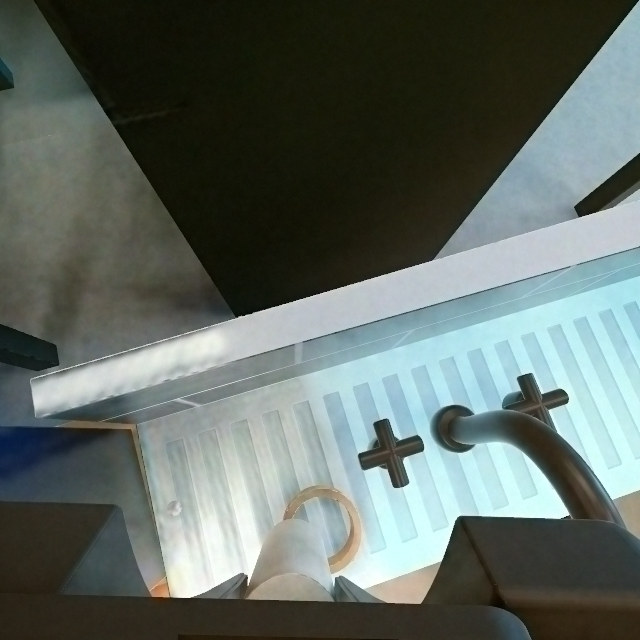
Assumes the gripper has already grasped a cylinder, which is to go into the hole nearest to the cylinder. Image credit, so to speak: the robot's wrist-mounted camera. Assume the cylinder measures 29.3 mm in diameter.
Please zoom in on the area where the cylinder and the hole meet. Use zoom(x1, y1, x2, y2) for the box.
zoom(160, 410, 390, 640)
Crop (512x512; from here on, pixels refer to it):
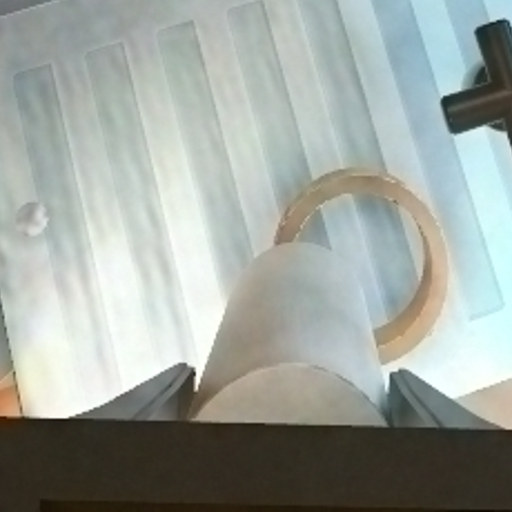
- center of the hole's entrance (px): (360, 269)
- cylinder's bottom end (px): (296, 317)
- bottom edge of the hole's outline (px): (360, 350)
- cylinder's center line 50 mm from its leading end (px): (292, 395)
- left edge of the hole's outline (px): (288, 270)
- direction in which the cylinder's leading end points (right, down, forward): [-0.05, 0.27, 0.96]
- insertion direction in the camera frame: [-0.06, 0.25, 0.97]
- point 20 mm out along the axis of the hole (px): (366, 290)
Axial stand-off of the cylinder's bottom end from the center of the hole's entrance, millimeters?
Unclear from nearly end-on: roughly 3 to 29 mm. A side view would settle it.
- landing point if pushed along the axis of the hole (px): (296, 300)
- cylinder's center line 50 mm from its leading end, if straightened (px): (296, 399)
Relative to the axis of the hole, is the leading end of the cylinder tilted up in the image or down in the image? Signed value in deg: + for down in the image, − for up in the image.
1
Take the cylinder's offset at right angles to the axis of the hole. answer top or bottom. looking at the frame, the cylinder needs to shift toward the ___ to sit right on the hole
top
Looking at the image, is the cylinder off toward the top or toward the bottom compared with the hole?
It's off toward the bottom of the image.
